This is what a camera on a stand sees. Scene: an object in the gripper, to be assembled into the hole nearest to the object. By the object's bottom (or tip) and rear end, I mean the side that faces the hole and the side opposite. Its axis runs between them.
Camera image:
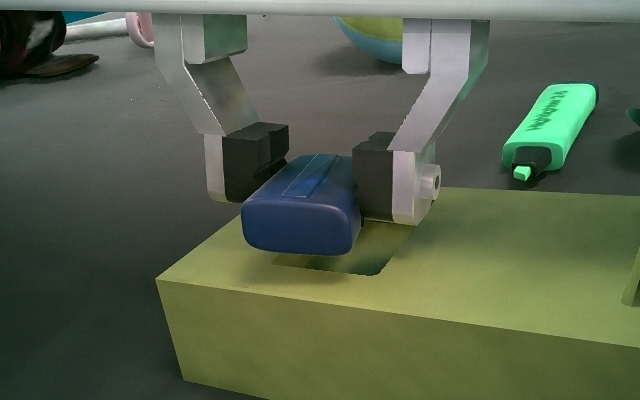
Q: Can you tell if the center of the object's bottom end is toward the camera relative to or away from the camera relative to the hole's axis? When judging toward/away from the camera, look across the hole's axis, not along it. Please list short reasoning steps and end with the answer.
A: Bottom at (317, 224), hole at (359, 230)
Gap along the axis ≈ 6.7 mm
Pushed straight in, it lands at (321, 248)
Its miss has a component of 12.1 px toward the camera
Scale that way ≈ 1.73 px/mm
Offset = 12.1 / 1.73 = 7.0 mm
So: toward
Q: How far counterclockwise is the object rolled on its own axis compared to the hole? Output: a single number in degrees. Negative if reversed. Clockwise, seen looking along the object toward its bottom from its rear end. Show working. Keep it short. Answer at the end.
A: Across its bottom, its midline runs from (271, 221) to (363, 227)
Matched to the hole, that would run from (277, 216) to (359, 232)
So it's rolled about 15° counterclockwise
So: 15
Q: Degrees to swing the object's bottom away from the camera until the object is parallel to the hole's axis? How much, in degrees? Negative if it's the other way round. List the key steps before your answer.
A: If it were straight, the object would be seen about 66° from end-on
It's seen about 67° from end-on
Its rear end leans 67 - 66 = 1° away from the camera, so its bottom points toward the camera
So: 1
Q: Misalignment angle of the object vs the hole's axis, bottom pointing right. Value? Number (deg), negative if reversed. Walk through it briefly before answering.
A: Bottom at (317, 224)
10 mm back along its center line: (316, 185)
If it were straight, that would be at (310, 186)
The difference has a component of 5.9 px right
At about 4.19 px/mm, that's 5.9 / 4.19 = 1.4 mm
Its rear end leans asin(1.4 / 10) = 8° that way, so its bottom points left
So: -8
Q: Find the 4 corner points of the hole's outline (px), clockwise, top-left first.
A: (268, 264), (345, 194), (441, 199), (376, 276)
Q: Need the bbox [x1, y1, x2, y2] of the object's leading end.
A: [254, 195, 368, 260]
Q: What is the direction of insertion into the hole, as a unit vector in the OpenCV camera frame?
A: [0.16, 0.91, 0.38]
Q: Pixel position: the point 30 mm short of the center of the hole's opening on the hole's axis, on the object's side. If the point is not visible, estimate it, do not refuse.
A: (341, 118)
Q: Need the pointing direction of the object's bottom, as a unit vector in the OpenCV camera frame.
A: [0.02, 0.93, 0.36]
